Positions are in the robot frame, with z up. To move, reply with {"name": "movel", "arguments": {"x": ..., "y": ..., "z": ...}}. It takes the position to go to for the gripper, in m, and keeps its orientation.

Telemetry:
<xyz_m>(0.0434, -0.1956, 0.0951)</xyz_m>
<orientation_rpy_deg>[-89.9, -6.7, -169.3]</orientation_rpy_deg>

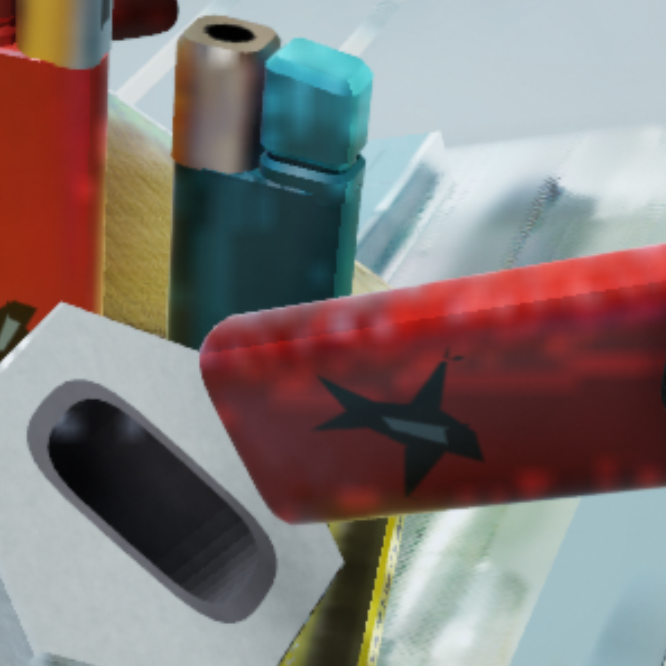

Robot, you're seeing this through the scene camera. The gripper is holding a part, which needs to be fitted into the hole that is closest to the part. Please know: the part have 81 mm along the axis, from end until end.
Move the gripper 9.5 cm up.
{"name": "movel", "arguments": {"x": 0.0434, "y": -0.1956, "z": 0.1901}}
